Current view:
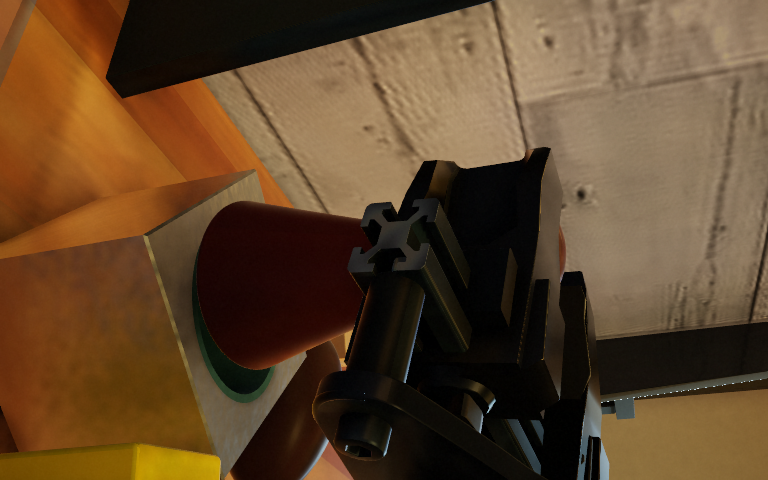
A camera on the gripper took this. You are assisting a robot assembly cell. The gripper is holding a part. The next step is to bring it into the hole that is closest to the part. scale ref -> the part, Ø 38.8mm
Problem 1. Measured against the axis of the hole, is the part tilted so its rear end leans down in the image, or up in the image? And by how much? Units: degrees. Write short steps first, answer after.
Leading end at (251, 284)
50 mm back along its center line: (452, 258)
If it were straight, that would be at (464, 254)
The difference has a component of 3.3 px down in the image
At about 4.85 px/mm, that's 3.3 / 4.85 = 0.7 mm
Its rear end leans asin(0.7 / 50) = 1° that way, so its leading end points up in the image
=> 1° down

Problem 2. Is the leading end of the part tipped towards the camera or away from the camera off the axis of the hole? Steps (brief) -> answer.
If it were straight, the part would be seen about 64° from end-on
It's seen about 53° from end-on
Its rear end leans 64 - 53 = 11° towards the camera, so its leading end points away from the camera
=> away

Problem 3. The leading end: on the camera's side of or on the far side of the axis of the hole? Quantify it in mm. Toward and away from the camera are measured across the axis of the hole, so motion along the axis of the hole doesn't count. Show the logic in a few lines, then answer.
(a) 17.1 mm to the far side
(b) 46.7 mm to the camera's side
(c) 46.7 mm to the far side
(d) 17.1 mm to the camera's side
Leading end at (251, 284), hole at (240, 309)
Gap along the axis ≈ 12.2 mm
Pushed straight in, it lands at (204, 291)
Its miss has a component of 33.5 px towards the camera
Scale that way ≈ 1.96 px/mm
Offset = 33.5 / 1.96 = 17.1 mm
=> d

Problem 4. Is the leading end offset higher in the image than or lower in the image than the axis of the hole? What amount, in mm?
5.6 mm higher
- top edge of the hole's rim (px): (230, 226)
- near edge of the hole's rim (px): (198, 316)
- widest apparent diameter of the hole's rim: 168 px
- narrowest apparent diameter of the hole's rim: 77 px
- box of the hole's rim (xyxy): [197, 227, 276, 394]
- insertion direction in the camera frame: [-0.95, 0.15, 0.26]
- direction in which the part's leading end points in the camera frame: [-0.89, 0.13, 0.45]
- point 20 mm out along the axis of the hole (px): (313, 299)
